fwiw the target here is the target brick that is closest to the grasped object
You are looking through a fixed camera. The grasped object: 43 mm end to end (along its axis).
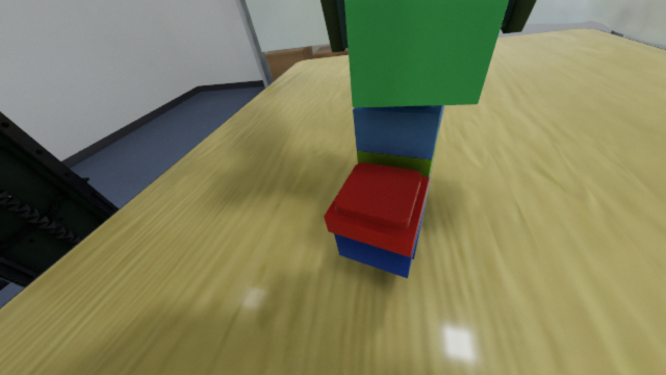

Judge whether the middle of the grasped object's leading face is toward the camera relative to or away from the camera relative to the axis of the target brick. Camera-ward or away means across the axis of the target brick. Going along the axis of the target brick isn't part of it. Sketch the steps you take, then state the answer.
Bottom at (410, 86), target brick at (378, 187)
Gap along the axis ≈ 29.5 mm
Pushed straight on, it lands at (404, 161)
Its miss has a component of 26.3 px away from the camera
Scale that way ≈ 1.64 px/mm
Offset = 26.3 / 1.64 = 16.0 mm
=> away
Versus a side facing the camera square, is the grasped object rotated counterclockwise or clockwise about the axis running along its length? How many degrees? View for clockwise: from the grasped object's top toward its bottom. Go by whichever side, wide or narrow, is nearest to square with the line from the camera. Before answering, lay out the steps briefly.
Across its bottom, its midline runs from (361, 89) to (467, 84)
Square to the camera, that would run from (361, 88) to (467, 84)
So it's rolled about 1° counterclockwise
=> counterclockwise, 1°
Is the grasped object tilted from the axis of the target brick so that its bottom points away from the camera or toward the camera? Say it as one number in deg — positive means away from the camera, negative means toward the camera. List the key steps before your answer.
If it were straight, the grasped object would be seen about 70° from end-on
It's seen about 72° from end-on
Its top leans 72 - 70 = 2° away from the camera, so its bottom points toward the camera
=> -2
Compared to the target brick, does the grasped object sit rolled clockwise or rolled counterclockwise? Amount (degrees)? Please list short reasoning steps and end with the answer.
Across its bottom, its midline runs from (361, 89) to (467, 84)
Matched to the target brick, that would run from (363, 86) to (467, 87)
So it's rolled about 11° counterclockwise
=> counterclockwise, 11°
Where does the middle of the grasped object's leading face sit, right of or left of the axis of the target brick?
right
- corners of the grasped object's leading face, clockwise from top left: (368, 75), (459, 69), (478, 104), (352, 108)
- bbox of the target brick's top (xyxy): [330, 160, 423, 224]
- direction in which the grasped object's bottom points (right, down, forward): [0.13, 0.75, 0.65]
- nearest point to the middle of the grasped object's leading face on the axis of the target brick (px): (377, 110)
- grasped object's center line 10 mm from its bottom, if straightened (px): (413, 51)
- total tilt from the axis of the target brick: 2°
